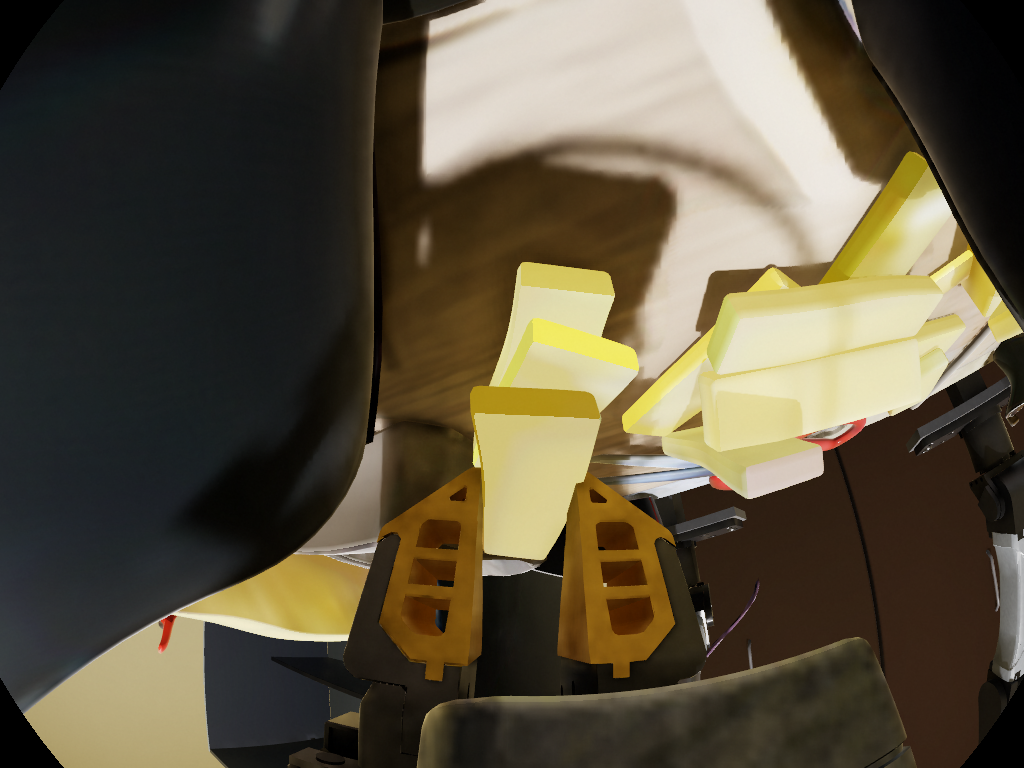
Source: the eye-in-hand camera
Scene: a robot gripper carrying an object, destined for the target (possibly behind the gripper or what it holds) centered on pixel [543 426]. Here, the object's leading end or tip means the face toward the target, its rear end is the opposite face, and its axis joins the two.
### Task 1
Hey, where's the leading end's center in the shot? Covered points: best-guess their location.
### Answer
x=524, y=485
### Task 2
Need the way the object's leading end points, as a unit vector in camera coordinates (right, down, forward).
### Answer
[0.01, -0.72, 0.70]
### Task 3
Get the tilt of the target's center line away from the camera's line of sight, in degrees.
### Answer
64.9
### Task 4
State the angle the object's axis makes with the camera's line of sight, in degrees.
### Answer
60.0
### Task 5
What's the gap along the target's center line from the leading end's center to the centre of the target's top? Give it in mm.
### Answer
11.8 mm
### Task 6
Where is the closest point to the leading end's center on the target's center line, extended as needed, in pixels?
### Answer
x=547, y=462
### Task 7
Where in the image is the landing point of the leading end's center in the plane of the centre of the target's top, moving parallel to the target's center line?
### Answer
x=521, y=453
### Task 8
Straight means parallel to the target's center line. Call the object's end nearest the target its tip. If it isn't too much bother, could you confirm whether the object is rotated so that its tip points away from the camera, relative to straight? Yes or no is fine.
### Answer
Yes
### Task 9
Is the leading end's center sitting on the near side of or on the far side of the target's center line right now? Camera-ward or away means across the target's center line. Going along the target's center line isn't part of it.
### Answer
far side
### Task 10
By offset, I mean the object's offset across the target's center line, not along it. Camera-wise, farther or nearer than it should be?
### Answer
Farther
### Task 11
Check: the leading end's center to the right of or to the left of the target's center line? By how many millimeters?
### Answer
7.8 mm left
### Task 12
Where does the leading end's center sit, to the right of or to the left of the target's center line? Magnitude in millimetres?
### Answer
7.8 mm left
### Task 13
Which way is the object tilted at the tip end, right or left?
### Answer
Right
